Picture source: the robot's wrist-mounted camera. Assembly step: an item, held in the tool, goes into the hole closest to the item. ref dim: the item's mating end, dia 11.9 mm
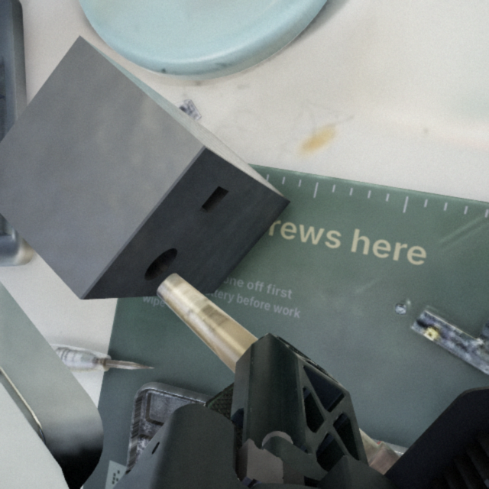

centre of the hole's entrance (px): (161, 264)
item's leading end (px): (166, 283)
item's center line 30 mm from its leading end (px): (236, 347)
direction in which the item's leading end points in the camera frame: [-0.74, -0.63, 0.23]

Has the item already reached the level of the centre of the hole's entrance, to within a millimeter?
no
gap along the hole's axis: 7.5 mm
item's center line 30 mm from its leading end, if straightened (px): (232, 350)
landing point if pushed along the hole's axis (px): (150, 267)

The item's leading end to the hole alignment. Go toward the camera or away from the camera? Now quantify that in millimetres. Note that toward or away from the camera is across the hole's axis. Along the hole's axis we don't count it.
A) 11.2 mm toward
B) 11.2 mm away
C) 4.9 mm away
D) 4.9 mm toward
C

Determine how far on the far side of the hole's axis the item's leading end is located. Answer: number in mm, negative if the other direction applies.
-4.9

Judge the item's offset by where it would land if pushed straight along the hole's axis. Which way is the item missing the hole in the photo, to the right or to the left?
It's missing it to the left.

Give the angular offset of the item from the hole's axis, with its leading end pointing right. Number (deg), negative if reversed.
-3

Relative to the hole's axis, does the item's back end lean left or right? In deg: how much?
right, 3°
